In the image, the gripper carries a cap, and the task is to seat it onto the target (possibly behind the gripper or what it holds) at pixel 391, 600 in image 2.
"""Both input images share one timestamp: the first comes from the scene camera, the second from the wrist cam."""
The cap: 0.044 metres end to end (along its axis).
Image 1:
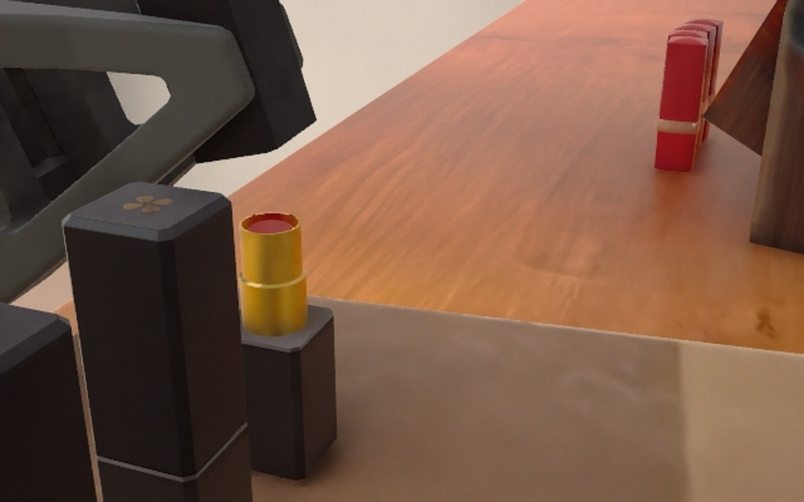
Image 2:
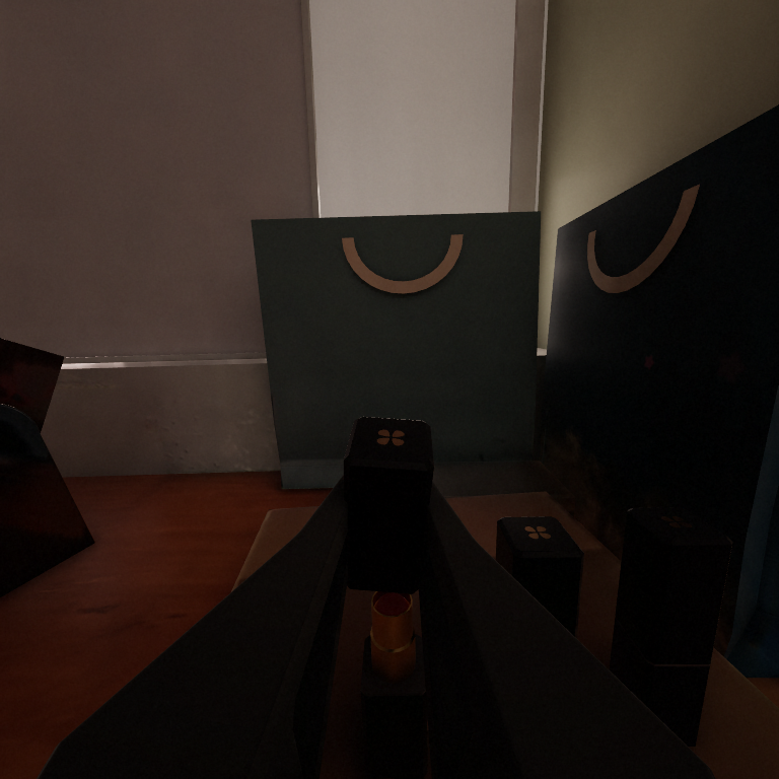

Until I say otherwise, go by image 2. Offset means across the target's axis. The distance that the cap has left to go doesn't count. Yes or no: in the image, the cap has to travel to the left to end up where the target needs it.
No
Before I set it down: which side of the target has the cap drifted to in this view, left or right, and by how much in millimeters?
Left, 2.1 millimeters
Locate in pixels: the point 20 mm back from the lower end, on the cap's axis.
(386, 509)
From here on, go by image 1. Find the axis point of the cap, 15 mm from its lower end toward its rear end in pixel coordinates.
(233, 72)
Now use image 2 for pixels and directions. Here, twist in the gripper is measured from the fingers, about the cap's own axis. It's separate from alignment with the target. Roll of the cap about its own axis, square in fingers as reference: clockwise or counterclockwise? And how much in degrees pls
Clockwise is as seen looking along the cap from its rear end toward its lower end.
2° clockwise
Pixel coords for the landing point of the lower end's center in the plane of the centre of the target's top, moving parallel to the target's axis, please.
(385, 608)
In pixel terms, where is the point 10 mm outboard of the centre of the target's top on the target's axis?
(390, 572)
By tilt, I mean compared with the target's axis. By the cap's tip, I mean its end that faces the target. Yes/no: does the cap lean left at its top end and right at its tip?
no
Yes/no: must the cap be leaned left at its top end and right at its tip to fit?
yes
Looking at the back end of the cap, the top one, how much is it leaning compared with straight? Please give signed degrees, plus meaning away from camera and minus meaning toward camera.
-15°
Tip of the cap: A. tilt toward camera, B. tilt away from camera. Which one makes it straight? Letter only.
A
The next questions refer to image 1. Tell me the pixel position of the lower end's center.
(256, 141)
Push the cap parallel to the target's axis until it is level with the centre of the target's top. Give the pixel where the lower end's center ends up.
(261, 218)
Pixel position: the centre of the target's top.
(270, 223)
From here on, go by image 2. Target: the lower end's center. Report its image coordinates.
(383, 559)
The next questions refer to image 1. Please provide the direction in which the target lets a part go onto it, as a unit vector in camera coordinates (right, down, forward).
[0.00, 0.92, 0.39]
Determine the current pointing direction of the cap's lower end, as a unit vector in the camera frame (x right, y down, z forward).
[0.27, 0.90, 0.36]
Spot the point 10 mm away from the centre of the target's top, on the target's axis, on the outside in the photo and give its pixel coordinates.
(267, 178)
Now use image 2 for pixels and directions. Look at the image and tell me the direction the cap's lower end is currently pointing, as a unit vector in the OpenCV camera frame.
[-0.05, 0.89, 0.44]
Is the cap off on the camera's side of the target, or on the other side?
the camera's side
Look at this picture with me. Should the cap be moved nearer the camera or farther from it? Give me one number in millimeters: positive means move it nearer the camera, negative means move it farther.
-3.1 mm
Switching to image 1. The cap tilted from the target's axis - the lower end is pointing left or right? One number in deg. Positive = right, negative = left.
+15
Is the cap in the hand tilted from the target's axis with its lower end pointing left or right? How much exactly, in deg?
15° right
